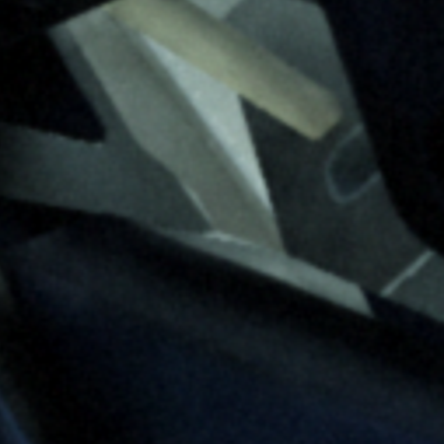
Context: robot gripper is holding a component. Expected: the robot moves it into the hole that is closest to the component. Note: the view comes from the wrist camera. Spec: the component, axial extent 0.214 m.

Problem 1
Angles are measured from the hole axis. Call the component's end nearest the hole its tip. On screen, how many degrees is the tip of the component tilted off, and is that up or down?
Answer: 2.9°, down

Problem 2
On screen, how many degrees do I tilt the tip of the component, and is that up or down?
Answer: 2.9°, up

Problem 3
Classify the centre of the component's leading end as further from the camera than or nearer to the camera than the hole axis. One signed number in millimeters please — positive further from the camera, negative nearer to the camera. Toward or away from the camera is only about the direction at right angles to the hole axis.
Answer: 5

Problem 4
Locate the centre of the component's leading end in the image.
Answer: [323, 117]

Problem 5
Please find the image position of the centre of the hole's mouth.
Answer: [358, 160]

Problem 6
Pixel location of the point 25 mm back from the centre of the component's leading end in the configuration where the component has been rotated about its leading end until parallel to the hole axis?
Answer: [167, 28]

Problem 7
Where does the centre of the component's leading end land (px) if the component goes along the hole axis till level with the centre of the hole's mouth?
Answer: [344, 129]
